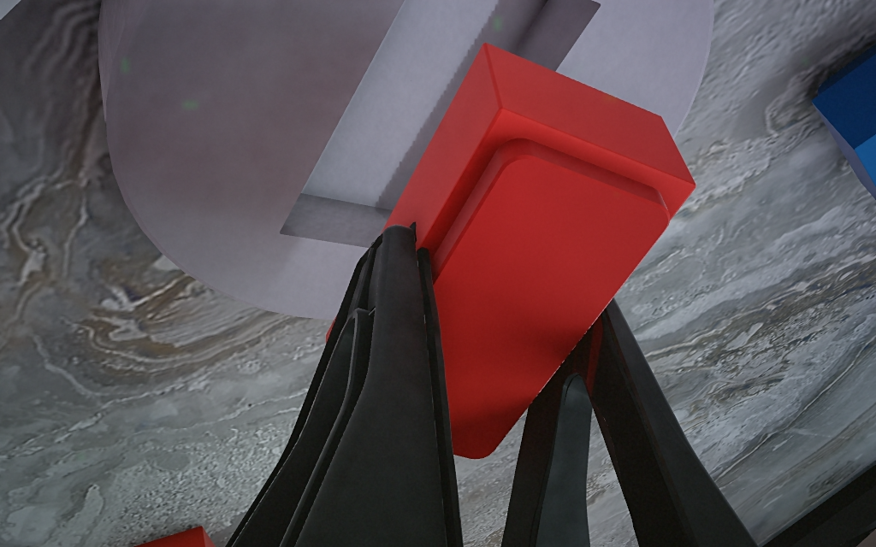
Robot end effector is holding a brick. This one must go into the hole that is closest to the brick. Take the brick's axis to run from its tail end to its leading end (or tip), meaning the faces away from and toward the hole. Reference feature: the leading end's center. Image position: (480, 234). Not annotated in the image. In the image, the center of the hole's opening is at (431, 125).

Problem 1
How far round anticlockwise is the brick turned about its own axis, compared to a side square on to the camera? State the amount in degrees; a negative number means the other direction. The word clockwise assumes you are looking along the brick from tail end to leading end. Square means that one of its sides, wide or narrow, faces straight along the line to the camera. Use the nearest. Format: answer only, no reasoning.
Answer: -35
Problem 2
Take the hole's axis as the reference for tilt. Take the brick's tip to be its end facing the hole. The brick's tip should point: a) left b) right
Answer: a
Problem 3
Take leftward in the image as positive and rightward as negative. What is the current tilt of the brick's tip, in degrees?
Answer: -9°
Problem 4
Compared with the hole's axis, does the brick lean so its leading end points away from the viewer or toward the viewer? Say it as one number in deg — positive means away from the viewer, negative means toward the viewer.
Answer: 14
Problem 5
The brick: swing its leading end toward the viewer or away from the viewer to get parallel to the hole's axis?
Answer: toward
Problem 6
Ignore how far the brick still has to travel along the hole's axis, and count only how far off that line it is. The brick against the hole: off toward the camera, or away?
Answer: toward the camera
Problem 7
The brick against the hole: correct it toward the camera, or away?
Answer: away
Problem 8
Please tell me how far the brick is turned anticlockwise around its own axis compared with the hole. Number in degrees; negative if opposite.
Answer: 2
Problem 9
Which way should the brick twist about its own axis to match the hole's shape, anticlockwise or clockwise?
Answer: clockwise
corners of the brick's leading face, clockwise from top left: (483, 40), (662, 116), (477, 378), (325, 335)
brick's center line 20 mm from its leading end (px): (494, 313)
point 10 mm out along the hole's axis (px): (446, 159)
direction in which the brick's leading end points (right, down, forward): [-0.07, -0.64, 0.76]
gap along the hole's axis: 31.4 mm
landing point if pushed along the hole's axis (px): (428, 119)
